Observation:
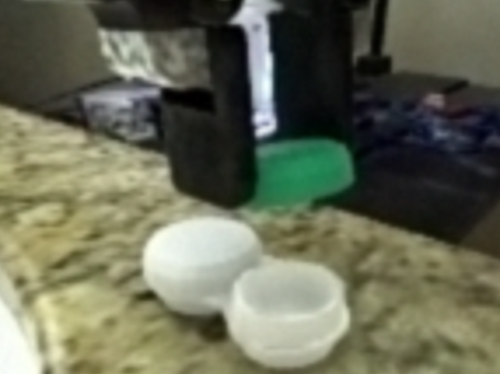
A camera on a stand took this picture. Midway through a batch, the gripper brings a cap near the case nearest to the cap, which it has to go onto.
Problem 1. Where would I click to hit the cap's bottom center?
[287, 190]
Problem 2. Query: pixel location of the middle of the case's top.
[288, 287]
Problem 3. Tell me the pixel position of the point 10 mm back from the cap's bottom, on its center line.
[280, 148]
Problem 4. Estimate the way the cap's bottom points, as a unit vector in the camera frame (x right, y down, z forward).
[0.14, 0.98, 0.15]
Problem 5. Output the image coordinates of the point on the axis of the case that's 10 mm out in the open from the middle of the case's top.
[289, 249]
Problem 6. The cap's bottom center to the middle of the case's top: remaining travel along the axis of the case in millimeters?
24 mm
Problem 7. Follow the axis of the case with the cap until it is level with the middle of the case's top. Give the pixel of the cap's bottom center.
[287, 280]
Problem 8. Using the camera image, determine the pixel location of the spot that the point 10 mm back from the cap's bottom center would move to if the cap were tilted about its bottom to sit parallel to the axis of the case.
[287, 149]
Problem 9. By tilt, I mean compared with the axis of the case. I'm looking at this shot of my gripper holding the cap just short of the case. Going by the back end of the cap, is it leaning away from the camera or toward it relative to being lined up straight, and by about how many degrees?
Away from the camera, 10°
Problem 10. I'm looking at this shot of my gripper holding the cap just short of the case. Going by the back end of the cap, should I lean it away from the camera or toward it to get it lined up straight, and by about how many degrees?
Toward the camera, 10°
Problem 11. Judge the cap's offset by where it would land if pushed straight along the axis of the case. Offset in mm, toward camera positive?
-3 mm
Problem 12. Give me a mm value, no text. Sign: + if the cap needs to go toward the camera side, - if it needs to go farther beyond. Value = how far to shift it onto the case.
3
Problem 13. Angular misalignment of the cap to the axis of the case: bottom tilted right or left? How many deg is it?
Right, 10°
